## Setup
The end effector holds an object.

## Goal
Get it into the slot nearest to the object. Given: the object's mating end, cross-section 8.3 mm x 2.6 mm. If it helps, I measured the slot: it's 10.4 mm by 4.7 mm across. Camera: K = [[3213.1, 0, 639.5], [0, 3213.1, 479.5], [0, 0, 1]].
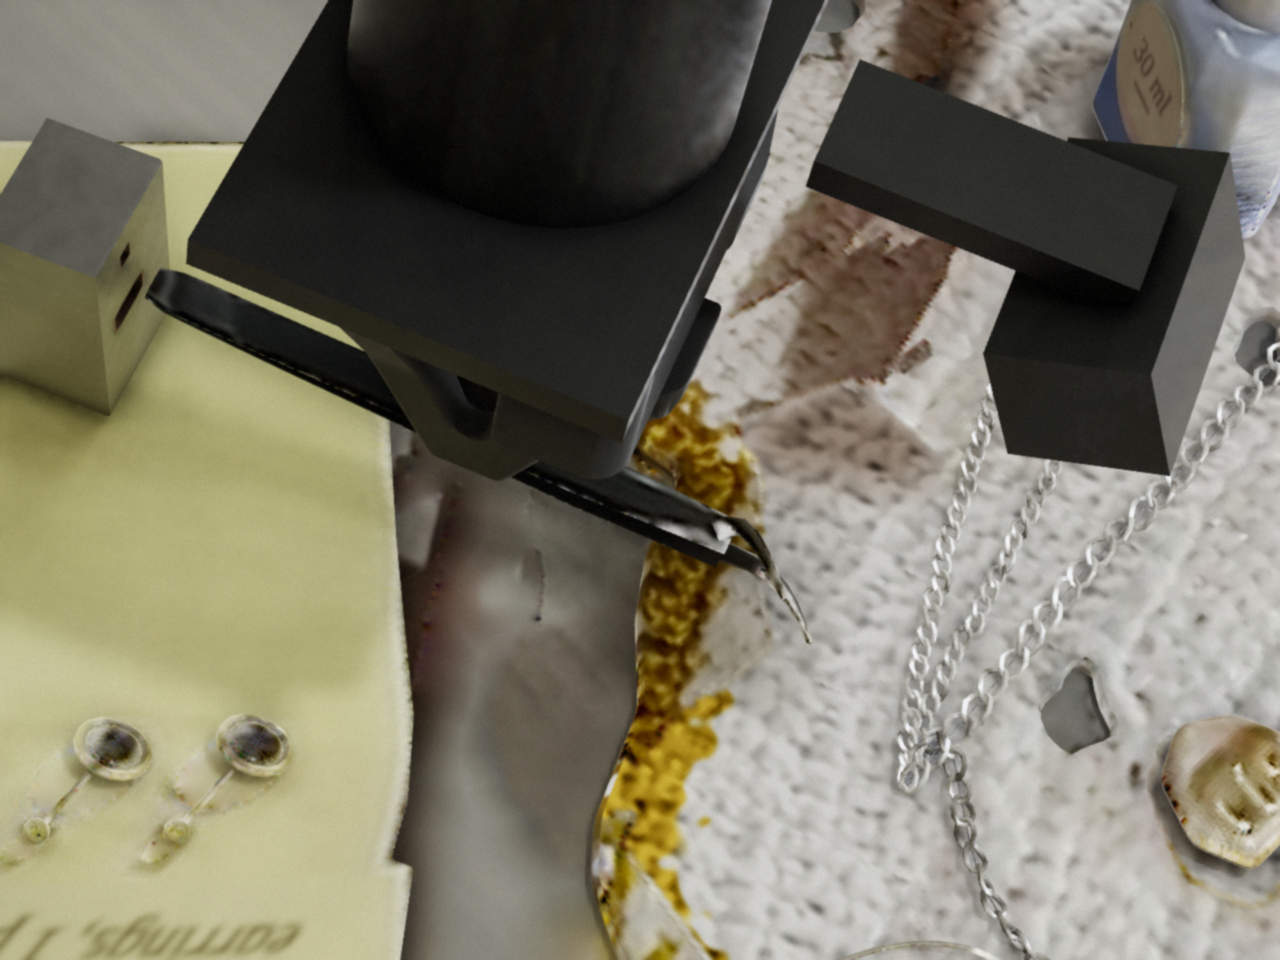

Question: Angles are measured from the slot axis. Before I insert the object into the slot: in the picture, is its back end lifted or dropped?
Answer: Dropped

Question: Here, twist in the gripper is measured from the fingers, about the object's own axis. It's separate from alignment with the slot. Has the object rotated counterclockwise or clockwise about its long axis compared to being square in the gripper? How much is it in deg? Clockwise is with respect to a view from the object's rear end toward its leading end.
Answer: Counterclockwise, 3°

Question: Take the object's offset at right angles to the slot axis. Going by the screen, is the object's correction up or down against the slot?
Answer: The correction is down on the screen.

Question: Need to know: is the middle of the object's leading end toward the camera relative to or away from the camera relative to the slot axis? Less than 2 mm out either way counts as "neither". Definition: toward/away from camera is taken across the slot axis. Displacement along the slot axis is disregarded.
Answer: neither

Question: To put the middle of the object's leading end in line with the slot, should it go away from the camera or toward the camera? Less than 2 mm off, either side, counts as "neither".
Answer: neither

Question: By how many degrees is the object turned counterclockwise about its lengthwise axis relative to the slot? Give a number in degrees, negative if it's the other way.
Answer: 1

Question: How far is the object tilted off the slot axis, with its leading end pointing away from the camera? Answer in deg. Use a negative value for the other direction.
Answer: -7
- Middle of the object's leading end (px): (152, 282)
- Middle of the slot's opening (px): (129, 301)
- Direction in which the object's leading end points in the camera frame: [-0.91, -0.42, -0.01]
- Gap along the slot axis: 3 mm
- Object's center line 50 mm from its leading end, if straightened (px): (424, 383)
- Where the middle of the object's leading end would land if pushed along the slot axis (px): (136, 276)
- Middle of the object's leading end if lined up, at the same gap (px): (145, 307)
